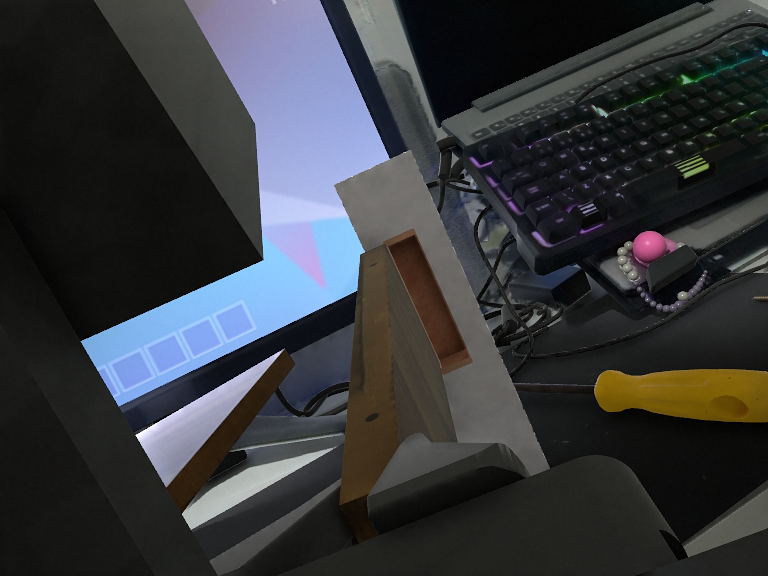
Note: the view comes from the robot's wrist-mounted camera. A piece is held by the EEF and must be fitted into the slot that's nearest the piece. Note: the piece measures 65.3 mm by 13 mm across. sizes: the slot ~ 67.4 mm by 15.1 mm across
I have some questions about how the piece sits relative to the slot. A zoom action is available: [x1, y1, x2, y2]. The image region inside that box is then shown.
[220, 170, 550, 500]
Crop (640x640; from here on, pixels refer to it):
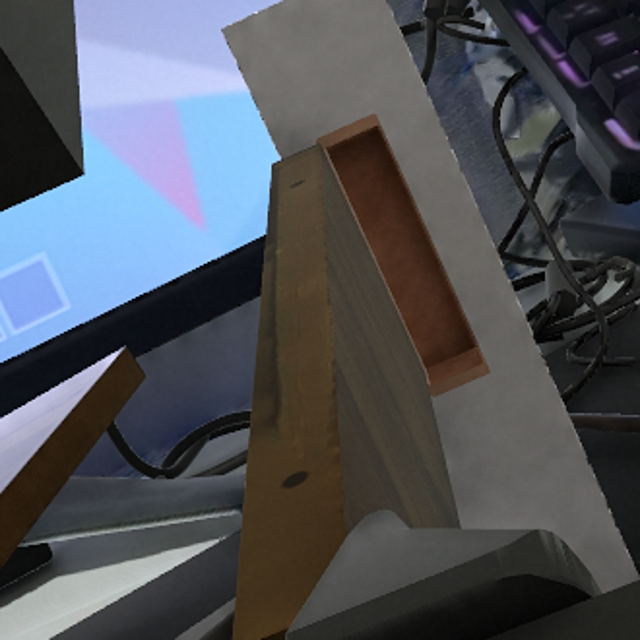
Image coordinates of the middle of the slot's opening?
[404, 257]
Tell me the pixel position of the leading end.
[350, 270]
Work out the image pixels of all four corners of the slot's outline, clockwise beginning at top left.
[322, 149], [377, 124], [483, 363], [430, 386]
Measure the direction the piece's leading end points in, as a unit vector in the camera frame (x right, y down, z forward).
[-0.01, -0.28, 0.96]
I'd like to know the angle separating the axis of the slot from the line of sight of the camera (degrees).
12°
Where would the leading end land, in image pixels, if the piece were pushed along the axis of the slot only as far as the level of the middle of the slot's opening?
[349, 262]
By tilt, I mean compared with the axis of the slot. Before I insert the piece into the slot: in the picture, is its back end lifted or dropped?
Dropped
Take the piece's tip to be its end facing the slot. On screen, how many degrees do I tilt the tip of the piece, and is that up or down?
6°, down
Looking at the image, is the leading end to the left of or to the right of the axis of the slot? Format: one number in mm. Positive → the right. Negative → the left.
-13.9
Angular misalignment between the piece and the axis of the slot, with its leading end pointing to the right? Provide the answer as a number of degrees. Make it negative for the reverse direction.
-1
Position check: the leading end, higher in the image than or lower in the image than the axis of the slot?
Lower
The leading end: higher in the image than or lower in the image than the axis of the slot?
Lower
